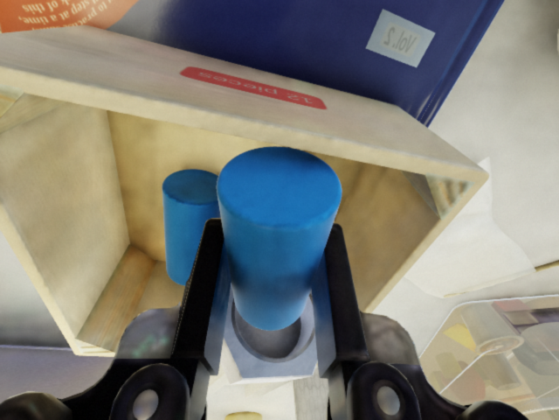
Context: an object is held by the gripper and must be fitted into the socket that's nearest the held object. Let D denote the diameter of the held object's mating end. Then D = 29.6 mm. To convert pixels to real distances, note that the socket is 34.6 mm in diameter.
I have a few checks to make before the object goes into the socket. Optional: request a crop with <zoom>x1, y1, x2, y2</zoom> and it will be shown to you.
<zoom>130, 80, 470, 420</zoom>
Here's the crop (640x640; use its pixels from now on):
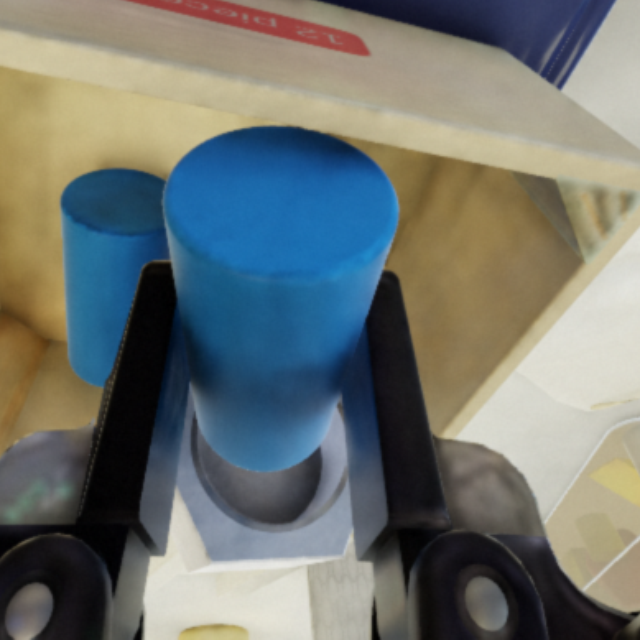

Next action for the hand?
Swing the object's tail end 11° right and 7° down in the image, pivoting on its leading end. Shift the object 4.1 mm right and 4.9 mm down in the image. Then push it straight in.
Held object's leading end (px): (264, 401)
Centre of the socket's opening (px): (274, 435)
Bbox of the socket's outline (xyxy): [197, 362, 346, 524]
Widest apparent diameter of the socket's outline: 163 px
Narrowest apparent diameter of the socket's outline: 148 px
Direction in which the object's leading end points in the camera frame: [-0.06, 0.69, 0.72]
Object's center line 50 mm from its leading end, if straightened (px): (347, 283)
